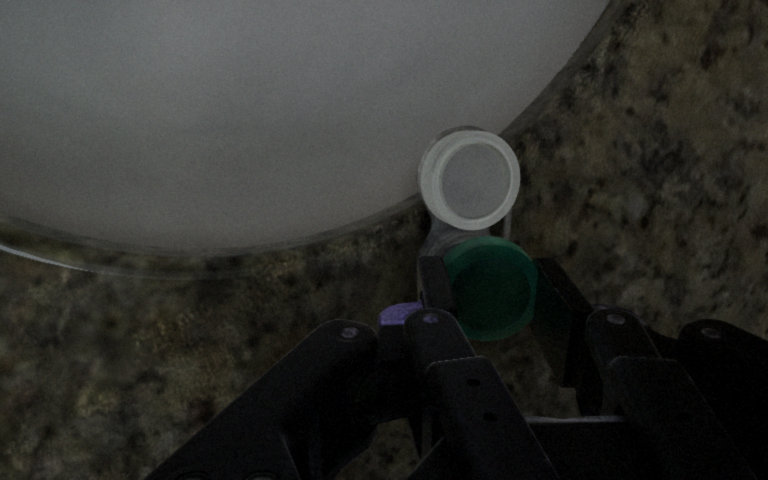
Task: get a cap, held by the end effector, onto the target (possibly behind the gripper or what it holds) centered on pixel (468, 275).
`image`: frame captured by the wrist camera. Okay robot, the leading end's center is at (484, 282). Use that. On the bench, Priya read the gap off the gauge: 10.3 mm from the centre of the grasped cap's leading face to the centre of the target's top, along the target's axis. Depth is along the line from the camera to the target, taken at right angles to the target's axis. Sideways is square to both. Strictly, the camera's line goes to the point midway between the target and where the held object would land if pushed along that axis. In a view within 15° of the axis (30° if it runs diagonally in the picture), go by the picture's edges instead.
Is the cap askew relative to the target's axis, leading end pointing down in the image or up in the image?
up
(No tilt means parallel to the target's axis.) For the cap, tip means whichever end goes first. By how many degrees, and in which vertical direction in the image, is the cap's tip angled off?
15° up
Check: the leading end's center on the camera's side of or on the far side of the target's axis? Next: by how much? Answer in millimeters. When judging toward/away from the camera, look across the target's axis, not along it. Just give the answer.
far side, 0.1 mm
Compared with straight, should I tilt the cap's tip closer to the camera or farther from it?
Closer to the camera.
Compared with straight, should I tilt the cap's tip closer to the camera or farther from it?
Closer to the camera.
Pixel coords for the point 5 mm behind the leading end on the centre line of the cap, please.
(487, 289)
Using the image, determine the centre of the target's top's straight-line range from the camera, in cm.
18.3 cm
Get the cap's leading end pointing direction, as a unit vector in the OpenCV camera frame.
[-0.01, -0.33, 0.94]
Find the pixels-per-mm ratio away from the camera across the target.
2.7
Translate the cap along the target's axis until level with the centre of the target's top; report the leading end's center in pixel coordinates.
(469, 274)
